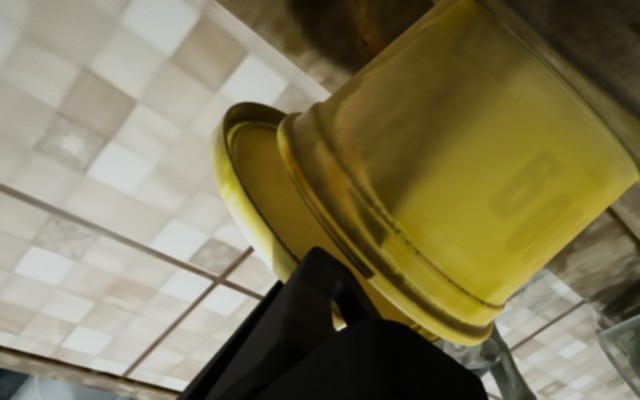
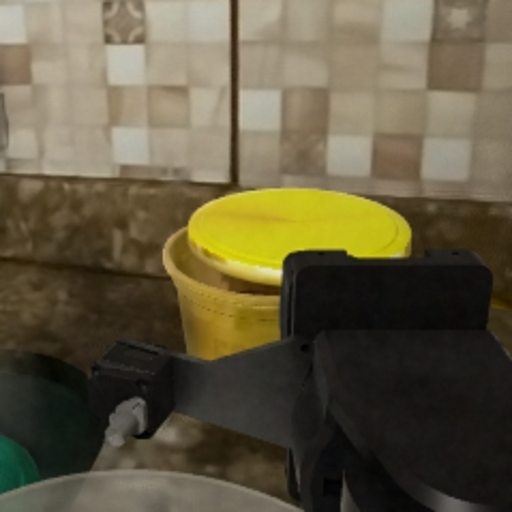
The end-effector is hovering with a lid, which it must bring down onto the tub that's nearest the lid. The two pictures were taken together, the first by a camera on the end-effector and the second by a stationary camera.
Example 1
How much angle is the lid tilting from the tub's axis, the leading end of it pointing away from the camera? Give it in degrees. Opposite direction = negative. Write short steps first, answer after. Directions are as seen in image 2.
If it were straight, the lid would be seen about 66° from end-on
It's seen about 67° from end-on
Its back end leans 67 - 66 = 1° away from the camera, so its leading end points toward the camera
Final answer: -1
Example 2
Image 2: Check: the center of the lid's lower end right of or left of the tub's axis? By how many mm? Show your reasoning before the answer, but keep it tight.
Leading end at (295,239), tub at (265,249)
Gap along the axis ≈ 6.2 mm
Pushed straight on, it lands at (295,249)
Its miss has a component of 29.7 px right
Scale that way ≈ 1.87 px/mm
Offset = 29.7 / 1.87 = 15.9 mm
Final answer: 15.9 mm right
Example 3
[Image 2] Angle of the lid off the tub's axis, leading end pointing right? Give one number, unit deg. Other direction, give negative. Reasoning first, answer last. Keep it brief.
Leading end at (295,239)
10 mm back along its center line: (296,222)
If it were straight, that would be at (296,222)
The difference has a component of 0.1 px right
At about 1.91 px/mm, that's 0.1 / 1.91 = 0.1 mm
Its back end leans asin(0.1 / 10) = 1° that way, so its leading end points left
Final answer: -1
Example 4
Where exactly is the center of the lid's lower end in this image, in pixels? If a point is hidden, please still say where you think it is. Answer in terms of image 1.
(346,209)
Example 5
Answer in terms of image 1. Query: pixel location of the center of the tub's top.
(385,220)
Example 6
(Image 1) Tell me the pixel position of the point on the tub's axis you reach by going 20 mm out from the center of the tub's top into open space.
(350,251)
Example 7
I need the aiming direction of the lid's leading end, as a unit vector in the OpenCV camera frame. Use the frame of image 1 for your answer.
[0.68, -0.64, -0.35]
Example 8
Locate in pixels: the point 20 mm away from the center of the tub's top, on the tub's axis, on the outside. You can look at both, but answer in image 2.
(266,215)
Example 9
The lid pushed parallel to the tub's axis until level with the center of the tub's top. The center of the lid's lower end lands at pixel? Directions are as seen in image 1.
(357,199)
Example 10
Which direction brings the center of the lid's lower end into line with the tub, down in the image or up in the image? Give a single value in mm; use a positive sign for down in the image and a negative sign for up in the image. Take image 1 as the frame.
13.6
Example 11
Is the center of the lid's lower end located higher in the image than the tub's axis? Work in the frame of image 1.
Yes
